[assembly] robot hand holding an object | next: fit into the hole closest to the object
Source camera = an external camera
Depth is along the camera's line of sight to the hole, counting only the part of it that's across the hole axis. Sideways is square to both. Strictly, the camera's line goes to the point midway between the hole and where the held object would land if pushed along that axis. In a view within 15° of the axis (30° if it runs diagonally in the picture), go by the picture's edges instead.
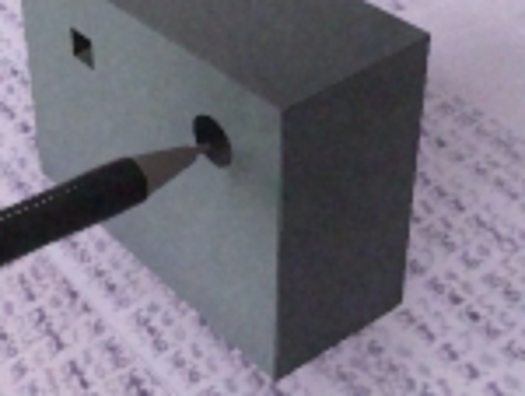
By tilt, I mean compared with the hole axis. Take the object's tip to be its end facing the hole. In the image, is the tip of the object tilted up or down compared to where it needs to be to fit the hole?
down
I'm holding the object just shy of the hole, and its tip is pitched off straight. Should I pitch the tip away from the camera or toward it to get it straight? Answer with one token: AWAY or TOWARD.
TOWARD
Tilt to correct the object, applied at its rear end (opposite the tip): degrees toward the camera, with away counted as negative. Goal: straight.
-4.9°
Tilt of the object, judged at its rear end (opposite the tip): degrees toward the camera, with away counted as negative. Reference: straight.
4.9°
